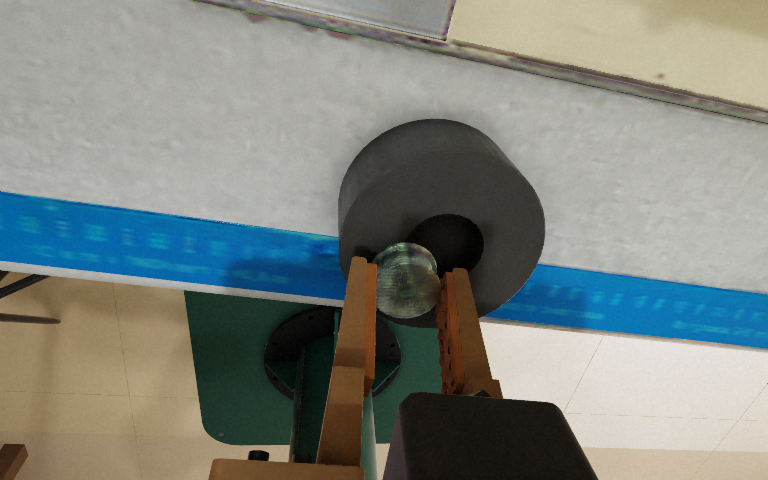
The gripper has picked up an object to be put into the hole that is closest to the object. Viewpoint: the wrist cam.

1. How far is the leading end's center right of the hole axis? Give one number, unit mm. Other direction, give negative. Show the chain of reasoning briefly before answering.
Leading end at [403, 270], hole at [443, 250]
Gap along the axis ≈ 1.5 mm
Pushed straight in, it lands at [402, 267]
Its miss has a component of 43.7 px left
Scale that way ≈ 3.24 px/mm
Offset = 43.7 / 3.24 = 13.5 mm
=> -13.5
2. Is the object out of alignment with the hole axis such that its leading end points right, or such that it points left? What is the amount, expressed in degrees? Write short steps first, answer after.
Leading end at [403, 270]
10 mm back along its center line: [406, 290]
If it were straight, that would be at [407, 289]
The difference has a component of 2.0 px left
At about 3.44 px/mm, that's 2.0 / 3.44 = 0.6 mm
Its tail end leans asin(0.6 / 10) = 3° that way, so its leading end points right
=> 3° right
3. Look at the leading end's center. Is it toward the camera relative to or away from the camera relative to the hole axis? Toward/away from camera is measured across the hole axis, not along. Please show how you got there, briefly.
Leading end at [403, 270], hole at [443, 250]
Gap along the axis ≈ 1.5 mm
Pushed straight in, it lands at [402, 267]
Its miss has a component of 5.2 px away from the camera
Scale that way ≈ 2.67 px/mm
Offset = 5.2 / 2.67 = 1.9 mm
=> away
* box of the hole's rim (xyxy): [402, 213, 483, 283]
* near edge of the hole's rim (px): [434, 215]
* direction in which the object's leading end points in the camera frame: [-0.04, -0.54, 0.84]
